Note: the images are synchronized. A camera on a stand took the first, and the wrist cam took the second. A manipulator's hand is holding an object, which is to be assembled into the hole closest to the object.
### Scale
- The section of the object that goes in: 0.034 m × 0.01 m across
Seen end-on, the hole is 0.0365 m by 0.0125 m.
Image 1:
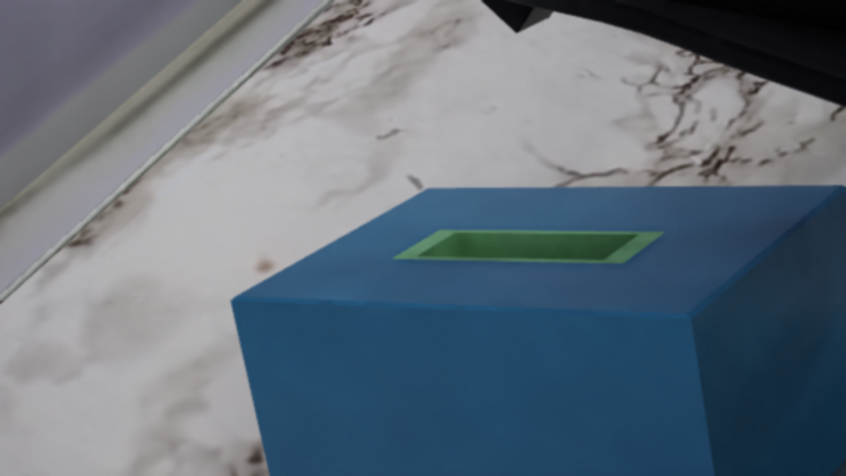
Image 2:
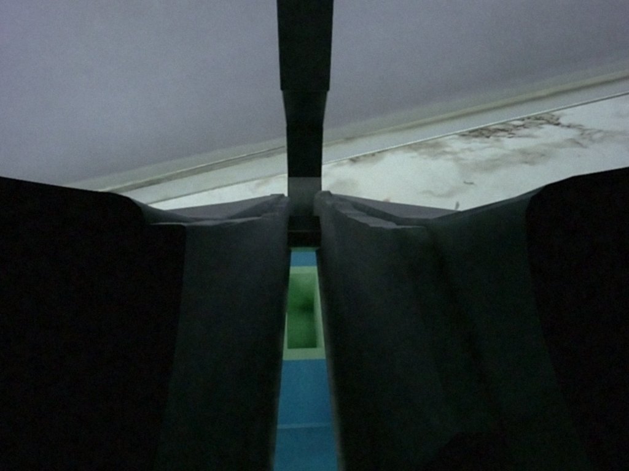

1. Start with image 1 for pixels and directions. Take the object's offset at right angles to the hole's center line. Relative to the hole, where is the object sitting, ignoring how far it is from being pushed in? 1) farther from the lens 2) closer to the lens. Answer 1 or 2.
2
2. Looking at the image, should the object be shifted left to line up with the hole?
Yes
